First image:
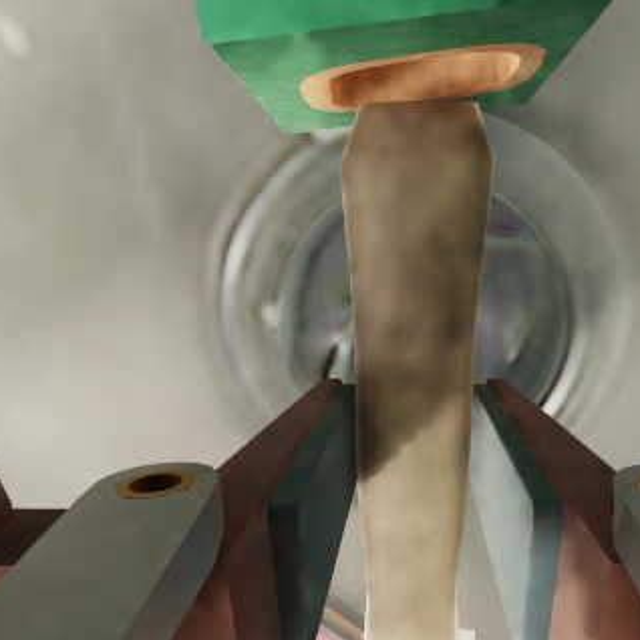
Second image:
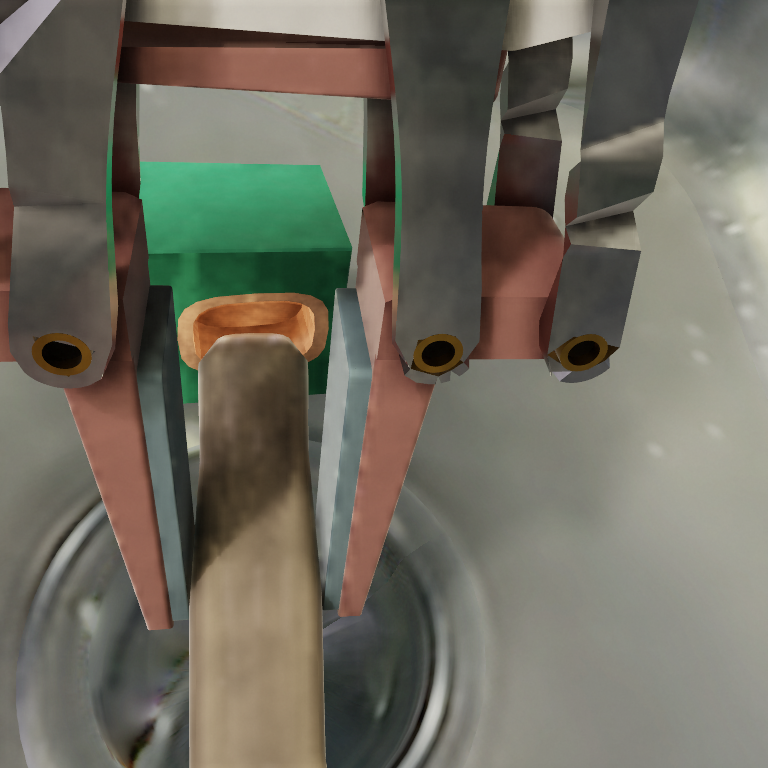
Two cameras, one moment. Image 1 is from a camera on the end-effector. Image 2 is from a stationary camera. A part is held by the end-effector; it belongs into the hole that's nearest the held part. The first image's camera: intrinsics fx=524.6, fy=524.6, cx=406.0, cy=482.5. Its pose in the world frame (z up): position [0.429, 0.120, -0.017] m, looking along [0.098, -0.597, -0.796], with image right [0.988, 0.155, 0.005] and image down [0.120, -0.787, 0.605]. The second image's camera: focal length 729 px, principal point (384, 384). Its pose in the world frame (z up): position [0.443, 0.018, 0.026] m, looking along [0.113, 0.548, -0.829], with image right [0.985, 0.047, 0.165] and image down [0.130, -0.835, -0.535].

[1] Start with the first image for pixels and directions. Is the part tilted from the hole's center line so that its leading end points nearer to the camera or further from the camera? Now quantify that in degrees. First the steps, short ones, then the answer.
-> Leading end at (418, 100)
50 mm back along its center line: (414, 411)
If it were straight, that would be at (444, 413)
The difference has a component of 3.0 px further from the camera
At about 1.41 px/mm, that's 3.0 / 1.41 = 2.1 mm
Its rear end leans asin(2.1 / 50) = 2° that way, so its leading end points nearer to the camera
So: nearer, 2 deg
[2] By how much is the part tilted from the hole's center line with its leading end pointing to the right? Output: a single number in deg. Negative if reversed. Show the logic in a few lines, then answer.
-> Leading end at (418, 100)
50 mm back along its center line: (414, 411)
If it were straight, that would be at (444, 413)
The difference has a component of 29.7 px to the left
At about 5.18 px/mm, that's 29.7 / 5.18 = 5.7 mm
Its rear end leans asin(5.7 / 50) = 7° that way, so its leading end points to the right
So: 7
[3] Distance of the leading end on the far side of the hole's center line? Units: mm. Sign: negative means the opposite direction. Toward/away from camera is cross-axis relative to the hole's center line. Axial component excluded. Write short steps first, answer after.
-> The first image: leading end at (418, 100), hole at (420, 82)
The second image: leading end at (254, 348), hole at (255, 334)
Let g be the gap along the axis, d the offset away from the first image's camera, and s the offset to the right in the first image
s ≈ -0.5 mm
In the first image it looks 2.2 mm out along the axis: 0.97 g + 0.24 d = 2.2
In the second image it looks 3.1 mm out along the axis: 0.65 g + 0.76 d + 0.09 s = 3.1
Solving: g = 1.6 mm, d = 2.8 mm
So: 2.8
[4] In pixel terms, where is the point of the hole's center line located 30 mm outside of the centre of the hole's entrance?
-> (437, 295)
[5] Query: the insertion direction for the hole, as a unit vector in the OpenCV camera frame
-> [-0.11, -0.91, -0.39]
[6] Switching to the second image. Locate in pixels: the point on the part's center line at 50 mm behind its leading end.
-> (256, 529)
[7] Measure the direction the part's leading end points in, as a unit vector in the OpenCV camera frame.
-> [-0.13, -0.72, 0.68]
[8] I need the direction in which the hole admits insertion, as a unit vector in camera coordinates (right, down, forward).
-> [-0.25, -0.68, 0.69]
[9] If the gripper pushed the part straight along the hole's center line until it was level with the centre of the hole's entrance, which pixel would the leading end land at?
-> (253, 343)
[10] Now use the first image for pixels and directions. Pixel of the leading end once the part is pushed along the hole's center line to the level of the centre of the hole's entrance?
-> (417, 88)
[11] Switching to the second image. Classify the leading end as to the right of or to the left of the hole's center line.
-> left
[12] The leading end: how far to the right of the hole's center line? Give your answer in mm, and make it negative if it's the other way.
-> -0.8
